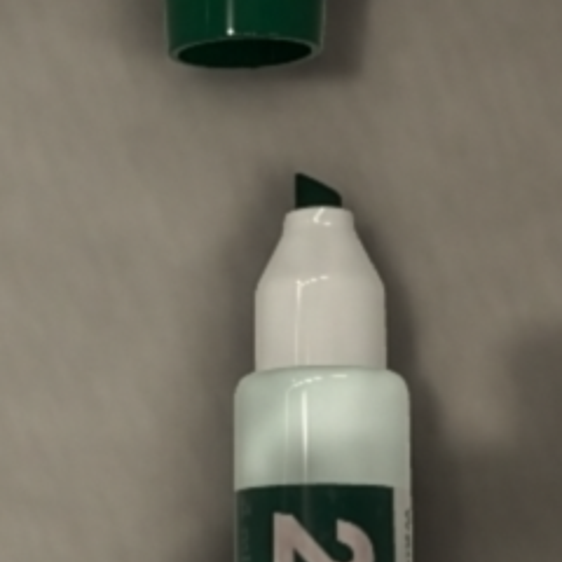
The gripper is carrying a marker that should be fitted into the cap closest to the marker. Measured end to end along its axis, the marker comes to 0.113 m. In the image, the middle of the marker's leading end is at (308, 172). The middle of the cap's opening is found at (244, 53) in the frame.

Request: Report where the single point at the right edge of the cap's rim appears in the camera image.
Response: (312, 50)
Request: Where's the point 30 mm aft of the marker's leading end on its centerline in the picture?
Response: (311, 459)
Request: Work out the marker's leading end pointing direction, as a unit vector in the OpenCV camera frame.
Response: [0.01, -0.99, 0.13]
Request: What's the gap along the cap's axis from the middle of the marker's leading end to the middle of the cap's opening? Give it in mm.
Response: 11.2 mm
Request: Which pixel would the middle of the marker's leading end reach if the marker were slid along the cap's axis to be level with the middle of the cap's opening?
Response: (308, 64)
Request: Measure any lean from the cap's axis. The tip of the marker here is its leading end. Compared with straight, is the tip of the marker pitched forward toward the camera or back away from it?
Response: The tip is pitched back away from the camera.
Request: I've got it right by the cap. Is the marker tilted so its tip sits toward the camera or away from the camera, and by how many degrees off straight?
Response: Tip away from the camera, 8°
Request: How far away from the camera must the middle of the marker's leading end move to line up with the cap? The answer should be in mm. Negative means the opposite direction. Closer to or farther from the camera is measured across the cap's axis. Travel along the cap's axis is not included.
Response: -6.2
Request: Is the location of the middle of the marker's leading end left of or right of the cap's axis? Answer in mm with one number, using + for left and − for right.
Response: -6.4
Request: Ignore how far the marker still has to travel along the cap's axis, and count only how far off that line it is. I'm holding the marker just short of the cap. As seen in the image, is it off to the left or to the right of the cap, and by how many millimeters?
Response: To the right, 6.4 mm
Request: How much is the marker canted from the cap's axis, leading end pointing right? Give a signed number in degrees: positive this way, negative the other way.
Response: 0
